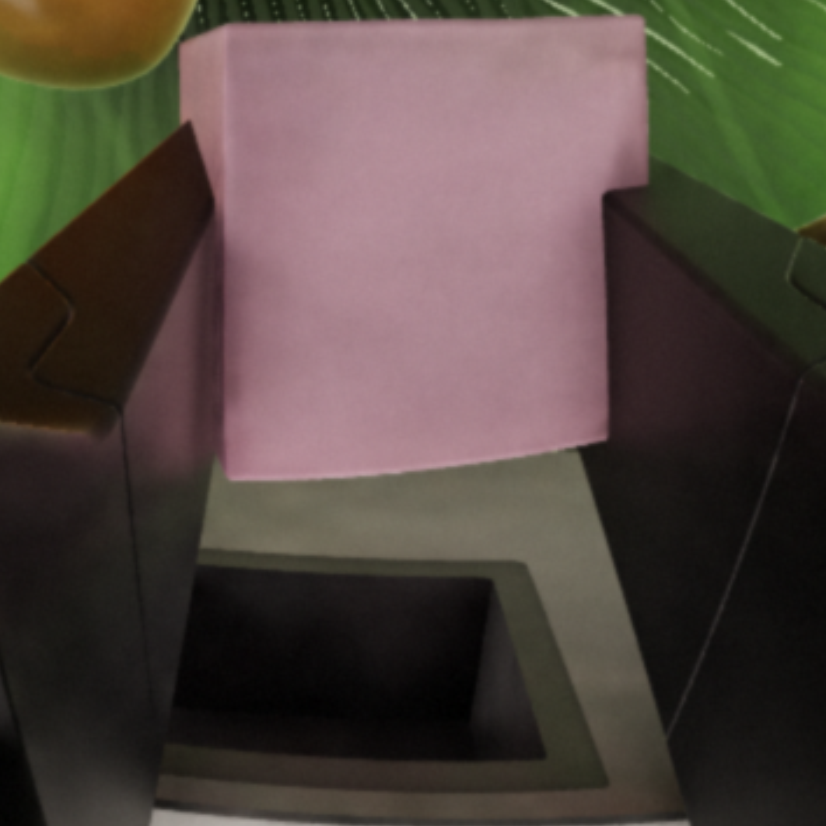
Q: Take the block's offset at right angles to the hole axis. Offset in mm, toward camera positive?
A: -2.5 mm
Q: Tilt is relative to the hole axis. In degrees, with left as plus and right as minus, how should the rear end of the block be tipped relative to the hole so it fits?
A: -5.6°
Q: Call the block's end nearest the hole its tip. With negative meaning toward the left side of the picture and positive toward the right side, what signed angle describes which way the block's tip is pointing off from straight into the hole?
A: +5.6°
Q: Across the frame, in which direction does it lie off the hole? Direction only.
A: right
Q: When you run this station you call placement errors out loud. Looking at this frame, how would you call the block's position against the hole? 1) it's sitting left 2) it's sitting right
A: 2
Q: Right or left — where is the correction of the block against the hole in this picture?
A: Left
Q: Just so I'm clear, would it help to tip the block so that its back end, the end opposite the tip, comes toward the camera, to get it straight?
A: Yes
